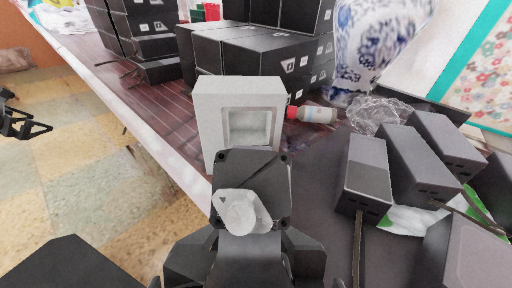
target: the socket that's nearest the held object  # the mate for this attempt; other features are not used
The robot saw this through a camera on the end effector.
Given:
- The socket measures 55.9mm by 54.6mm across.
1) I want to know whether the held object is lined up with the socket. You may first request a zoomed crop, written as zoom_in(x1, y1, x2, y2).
zoom_in(190, 70, 310, 190)
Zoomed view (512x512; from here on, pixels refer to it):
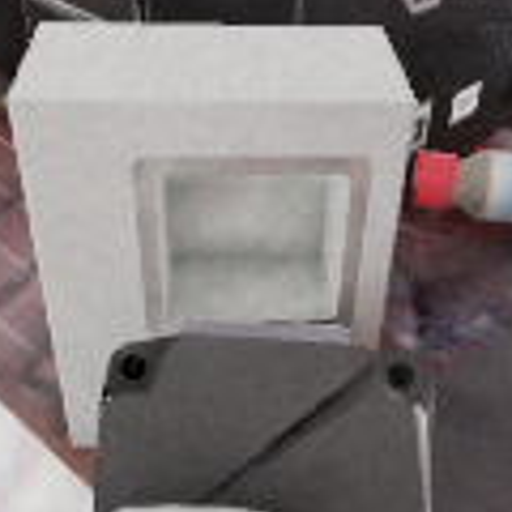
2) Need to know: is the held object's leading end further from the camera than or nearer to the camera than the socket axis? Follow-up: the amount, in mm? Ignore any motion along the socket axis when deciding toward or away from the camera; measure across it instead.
Further, 36.2 mm
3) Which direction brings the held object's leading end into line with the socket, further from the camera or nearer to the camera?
Nearer
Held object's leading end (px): (259, 373)
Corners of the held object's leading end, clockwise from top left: (176, 316), (346, 321), (331, 422), (183, 418)
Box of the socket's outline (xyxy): [153, 173, 351, 323]
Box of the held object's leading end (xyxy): [176, 316, 346, 422]
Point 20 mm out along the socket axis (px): (255, 293)
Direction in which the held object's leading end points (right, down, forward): [0.00, -0.71, 0.71]
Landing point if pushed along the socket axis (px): (257, 341)
